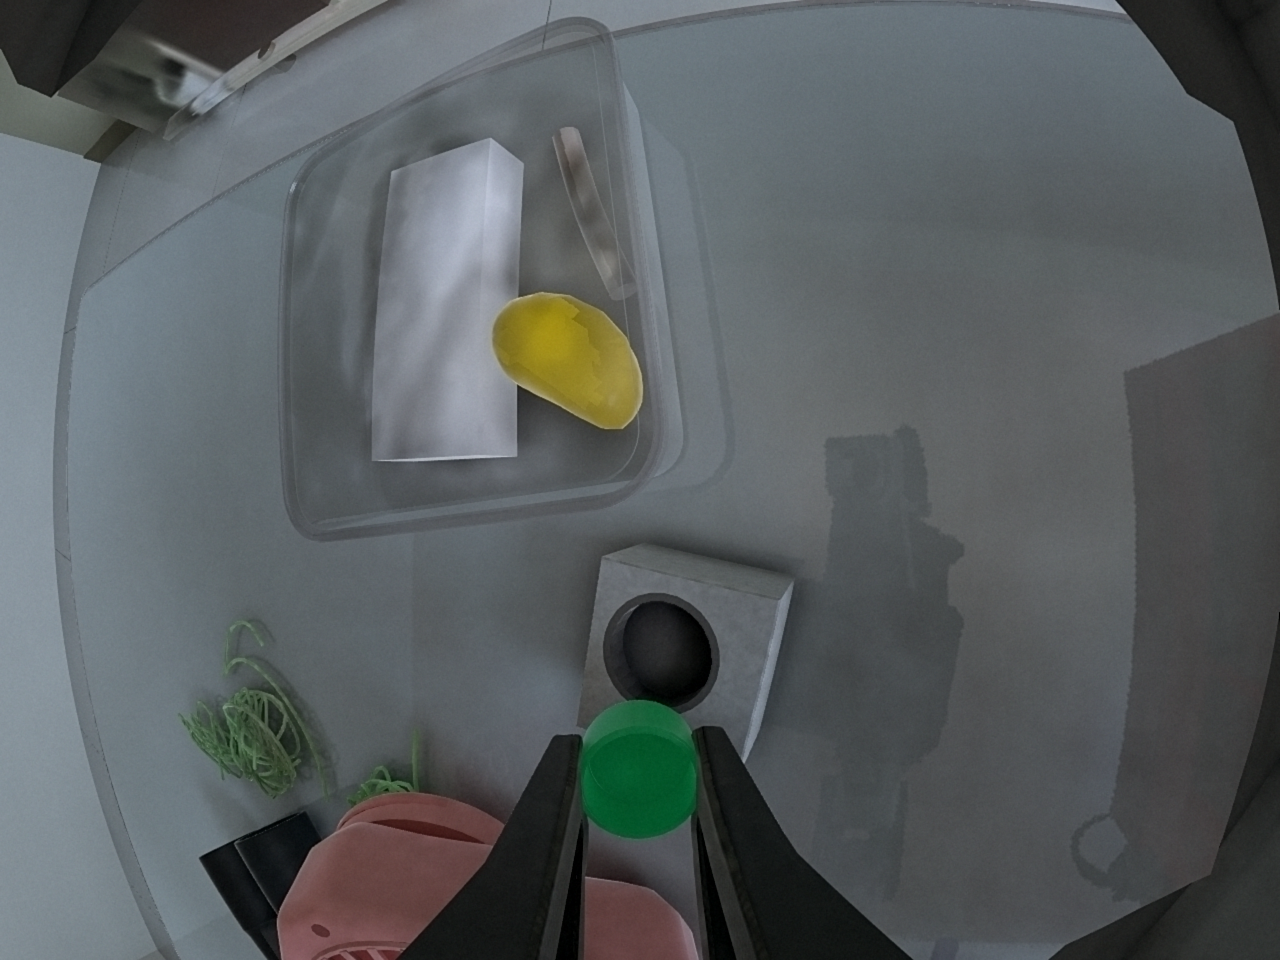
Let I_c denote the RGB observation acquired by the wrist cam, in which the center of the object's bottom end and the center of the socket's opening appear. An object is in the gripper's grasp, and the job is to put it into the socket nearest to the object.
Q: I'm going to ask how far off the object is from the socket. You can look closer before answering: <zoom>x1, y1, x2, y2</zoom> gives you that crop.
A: <zoom>470, 560, 810, 900</zoom>
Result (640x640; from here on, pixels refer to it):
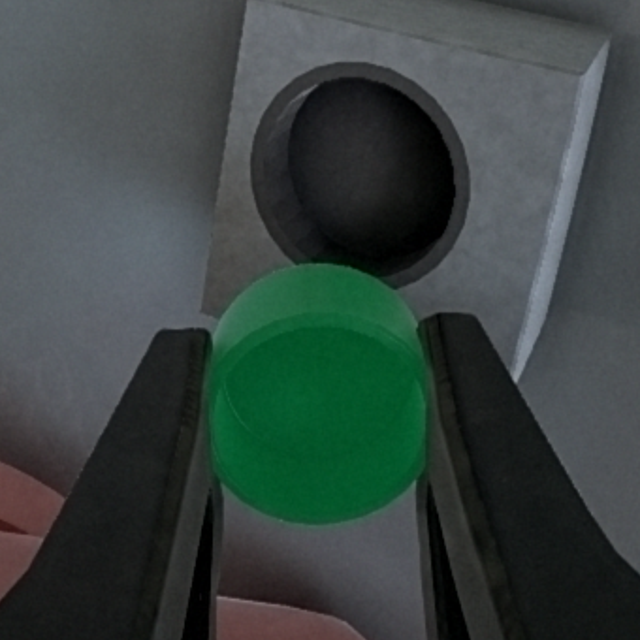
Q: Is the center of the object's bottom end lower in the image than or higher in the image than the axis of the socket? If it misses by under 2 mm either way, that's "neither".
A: lower
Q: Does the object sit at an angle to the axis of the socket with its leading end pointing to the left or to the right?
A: left
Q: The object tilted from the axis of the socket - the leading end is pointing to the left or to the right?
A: left
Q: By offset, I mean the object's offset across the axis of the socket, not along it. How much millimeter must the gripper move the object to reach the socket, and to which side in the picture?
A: 4.2 mm to the left
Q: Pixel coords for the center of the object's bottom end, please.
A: (317, 365)
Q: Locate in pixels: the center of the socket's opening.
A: (356, 180)
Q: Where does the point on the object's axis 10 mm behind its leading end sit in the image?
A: (318, 415)
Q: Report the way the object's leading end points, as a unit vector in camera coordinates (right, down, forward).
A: [-0.02, 0.00, 1.00]
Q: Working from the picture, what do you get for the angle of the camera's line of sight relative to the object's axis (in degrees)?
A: 27
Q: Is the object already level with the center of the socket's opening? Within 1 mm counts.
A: no
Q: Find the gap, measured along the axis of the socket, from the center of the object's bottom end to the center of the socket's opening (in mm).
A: 23.2
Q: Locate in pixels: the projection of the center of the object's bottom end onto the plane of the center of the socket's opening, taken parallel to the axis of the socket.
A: (390, 278)
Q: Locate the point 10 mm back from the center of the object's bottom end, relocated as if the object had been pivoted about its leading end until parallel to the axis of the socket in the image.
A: (275, 412)
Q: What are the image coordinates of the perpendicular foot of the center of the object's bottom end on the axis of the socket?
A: (274, 250)
